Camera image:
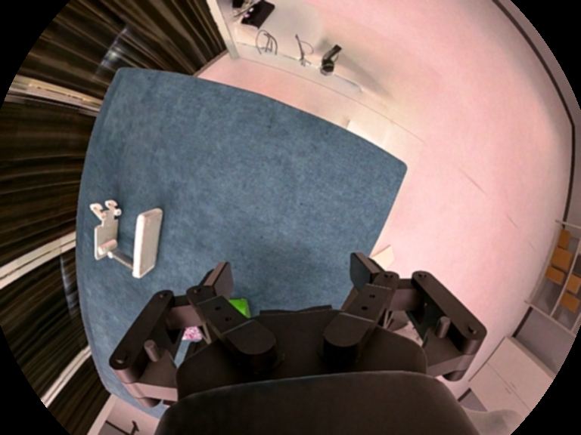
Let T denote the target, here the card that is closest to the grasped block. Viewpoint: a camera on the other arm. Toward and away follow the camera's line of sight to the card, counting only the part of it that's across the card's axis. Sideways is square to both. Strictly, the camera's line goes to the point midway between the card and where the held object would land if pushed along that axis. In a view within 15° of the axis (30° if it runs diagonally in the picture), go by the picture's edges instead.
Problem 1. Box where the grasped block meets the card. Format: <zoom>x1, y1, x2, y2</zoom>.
<zoom>180, 260, 280, 360</zoom>
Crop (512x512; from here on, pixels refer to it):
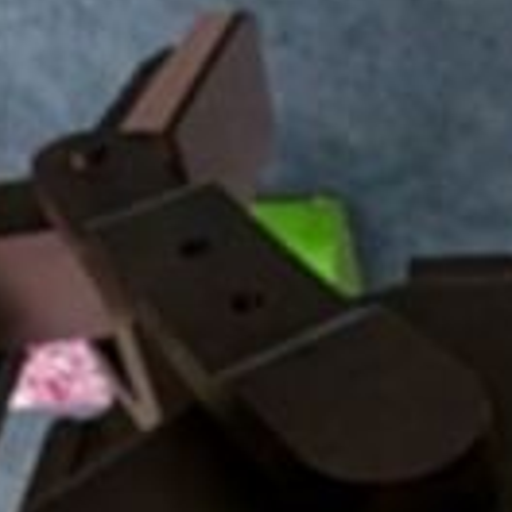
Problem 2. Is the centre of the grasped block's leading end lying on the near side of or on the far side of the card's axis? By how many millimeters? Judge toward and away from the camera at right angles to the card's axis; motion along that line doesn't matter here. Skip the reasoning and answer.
near side, 19 mm
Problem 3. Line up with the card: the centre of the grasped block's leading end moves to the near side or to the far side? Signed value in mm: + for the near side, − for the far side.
-19
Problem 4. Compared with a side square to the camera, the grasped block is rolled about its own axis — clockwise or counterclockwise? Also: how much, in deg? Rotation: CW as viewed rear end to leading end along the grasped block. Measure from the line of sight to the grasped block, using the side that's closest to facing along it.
counterclockwise, 21°
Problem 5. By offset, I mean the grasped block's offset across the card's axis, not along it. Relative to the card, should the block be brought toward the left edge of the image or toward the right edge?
It should be brought toward the right edge.
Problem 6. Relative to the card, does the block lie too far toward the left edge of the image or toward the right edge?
It lies too far toward the left edge.
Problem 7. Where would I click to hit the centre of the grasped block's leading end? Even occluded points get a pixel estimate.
[272, 269]
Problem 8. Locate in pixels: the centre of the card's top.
[285, 297]
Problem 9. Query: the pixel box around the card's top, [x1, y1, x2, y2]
[185, 199, 380, 382]
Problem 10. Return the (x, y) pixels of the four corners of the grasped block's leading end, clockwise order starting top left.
[167, 204], [341, 199], [372, 328], [211, 330]
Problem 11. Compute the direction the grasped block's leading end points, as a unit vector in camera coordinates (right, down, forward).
[-0.07, -0.31, 0.95]
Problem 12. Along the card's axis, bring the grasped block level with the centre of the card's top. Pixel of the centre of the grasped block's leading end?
[277, 253]
